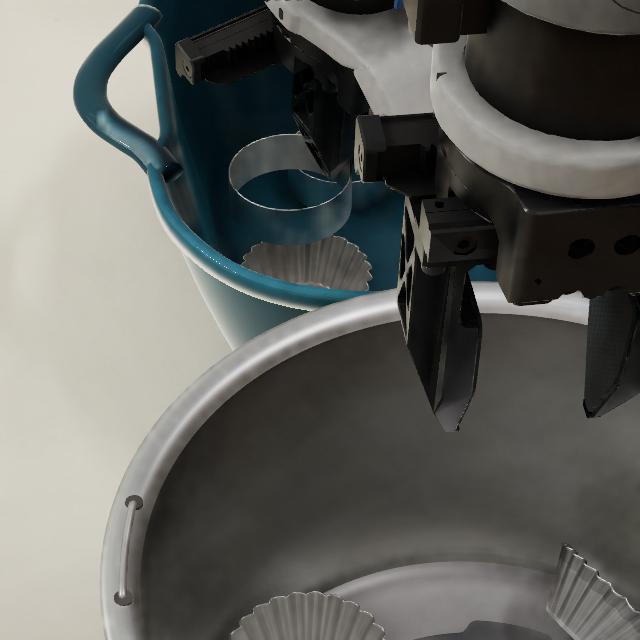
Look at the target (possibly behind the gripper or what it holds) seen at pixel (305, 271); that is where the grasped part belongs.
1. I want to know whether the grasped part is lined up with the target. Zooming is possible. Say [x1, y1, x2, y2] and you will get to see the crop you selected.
[130, 80, 430, 380]
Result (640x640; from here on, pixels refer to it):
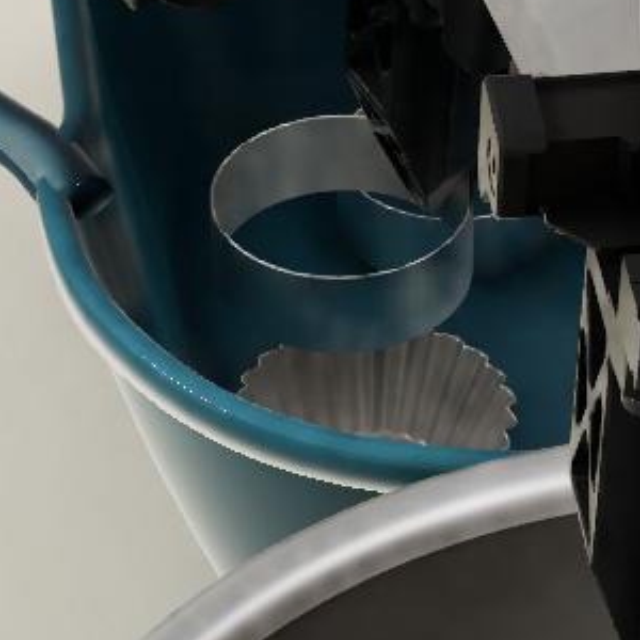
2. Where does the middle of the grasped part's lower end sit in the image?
(343, 268)
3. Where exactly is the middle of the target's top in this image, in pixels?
(374, 408)
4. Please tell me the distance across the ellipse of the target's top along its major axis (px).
288
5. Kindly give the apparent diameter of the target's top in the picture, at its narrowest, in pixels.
188
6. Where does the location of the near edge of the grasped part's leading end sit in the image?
(342, 353)
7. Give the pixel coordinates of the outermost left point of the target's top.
(228, 409)
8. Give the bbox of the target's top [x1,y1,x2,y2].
[231, 317, 519, 506]
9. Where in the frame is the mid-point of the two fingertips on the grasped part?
(438, 195)
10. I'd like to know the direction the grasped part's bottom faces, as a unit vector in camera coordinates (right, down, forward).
[0.01, 0.73, 0.69]
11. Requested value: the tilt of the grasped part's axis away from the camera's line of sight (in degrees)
51
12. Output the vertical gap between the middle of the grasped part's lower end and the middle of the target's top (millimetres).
29.7
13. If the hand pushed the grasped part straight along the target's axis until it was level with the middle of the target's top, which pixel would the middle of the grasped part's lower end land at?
(343, 392)
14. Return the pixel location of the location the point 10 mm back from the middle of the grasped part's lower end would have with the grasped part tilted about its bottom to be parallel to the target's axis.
(342, 225)
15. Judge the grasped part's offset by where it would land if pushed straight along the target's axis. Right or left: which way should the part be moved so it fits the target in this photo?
right
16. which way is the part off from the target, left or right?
left
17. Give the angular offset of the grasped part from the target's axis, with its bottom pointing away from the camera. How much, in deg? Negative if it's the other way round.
1
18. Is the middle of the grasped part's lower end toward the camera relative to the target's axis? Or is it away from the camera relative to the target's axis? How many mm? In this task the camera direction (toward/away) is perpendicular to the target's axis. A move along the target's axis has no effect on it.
4.8 mm away
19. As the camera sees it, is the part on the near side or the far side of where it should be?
the far side
